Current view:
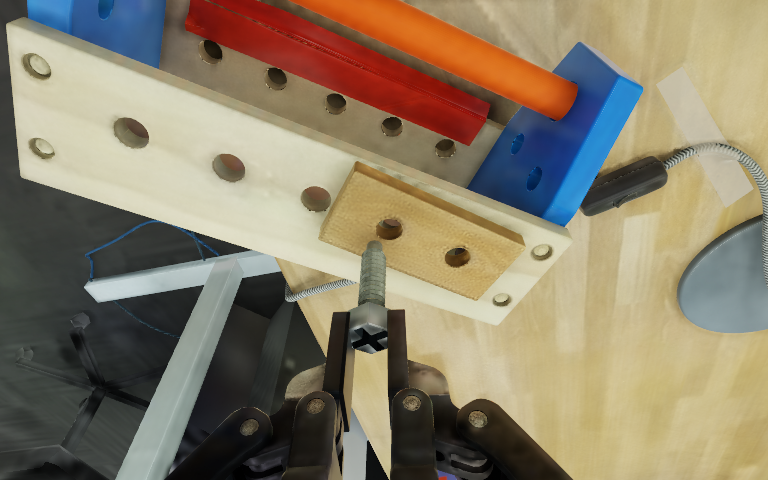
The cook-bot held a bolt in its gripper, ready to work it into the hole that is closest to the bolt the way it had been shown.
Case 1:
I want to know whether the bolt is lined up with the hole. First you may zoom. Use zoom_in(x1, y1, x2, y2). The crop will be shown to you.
zoom_in(310, 180, 460, 330)
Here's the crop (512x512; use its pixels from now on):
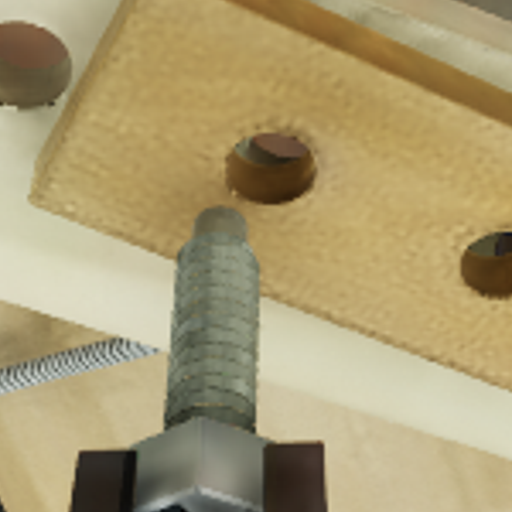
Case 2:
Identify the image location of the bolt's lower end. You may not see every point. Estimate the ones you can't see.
(220, 224)
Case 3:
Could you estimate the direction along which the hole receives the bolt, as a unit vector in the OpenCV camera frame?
[0.01, -0.63, 0.78]
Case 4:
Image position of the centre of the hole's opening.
(271, 171)
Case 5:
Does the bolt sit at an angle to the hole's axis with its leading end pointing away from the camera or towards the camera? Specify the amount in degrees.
towards, 3°
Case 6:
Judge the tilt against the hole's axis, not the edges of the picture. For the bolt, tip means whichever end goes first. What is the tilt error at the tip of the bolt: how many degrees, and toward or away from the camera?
3° toward the camera
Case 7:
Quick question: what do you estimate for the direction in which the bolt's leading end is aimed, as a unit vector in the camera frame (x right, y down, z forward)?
[0.02, -0.67, 0.74]
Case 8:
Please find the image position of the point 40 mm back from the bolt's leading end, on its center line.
(207, 462)
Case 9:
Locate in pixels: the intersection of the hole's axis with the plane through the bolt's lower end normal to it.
(270, 192)
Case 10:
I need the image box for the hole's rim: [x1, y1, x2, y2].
[225, 134, 316, 206]
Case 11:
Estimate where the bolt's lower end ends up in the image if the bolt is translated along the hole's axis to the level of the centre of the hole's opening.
(221, 203)
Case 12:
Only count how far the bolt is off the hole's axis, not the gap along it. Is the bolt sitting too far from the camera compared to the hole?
Yes
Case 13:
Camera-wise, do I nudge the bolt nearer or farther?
nearer
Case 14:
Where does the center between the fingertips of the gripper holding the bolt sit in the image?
(207, 509)
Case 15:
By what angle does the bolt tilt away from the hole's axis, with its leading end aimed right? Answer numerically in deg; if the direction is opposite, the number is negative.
0
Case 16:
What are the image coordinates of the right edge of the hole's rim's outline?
(316, 172)
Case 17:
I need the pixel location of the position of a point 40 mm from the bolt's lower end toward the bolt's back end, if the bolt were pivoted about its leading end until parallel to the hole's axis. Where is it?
(210, 449)
